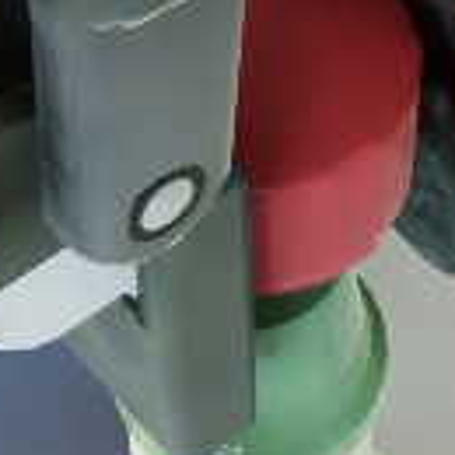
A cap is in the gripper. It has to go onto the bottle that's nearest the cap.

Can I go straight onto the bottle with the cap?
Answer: No. Shift the cap 1.7 mm to the left. Then slide it straight on.
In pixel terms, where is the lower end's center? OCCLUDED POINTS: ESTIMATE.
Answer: (261, 167)
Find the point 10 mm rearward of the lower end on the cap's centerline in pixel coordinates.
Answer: (257, 91)
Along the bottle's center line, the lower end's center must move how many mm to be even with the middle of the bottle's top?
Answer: 11.5 mm
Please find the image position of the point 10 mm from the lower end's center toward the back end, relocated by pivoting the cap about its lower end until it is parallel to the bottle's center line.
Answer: (259, 91)
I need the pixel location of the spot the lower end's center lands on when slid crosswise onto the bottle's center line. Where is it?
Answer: (239, 161)
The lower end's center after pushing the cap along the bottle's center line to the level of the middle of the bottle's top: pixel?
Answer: (263, 244)
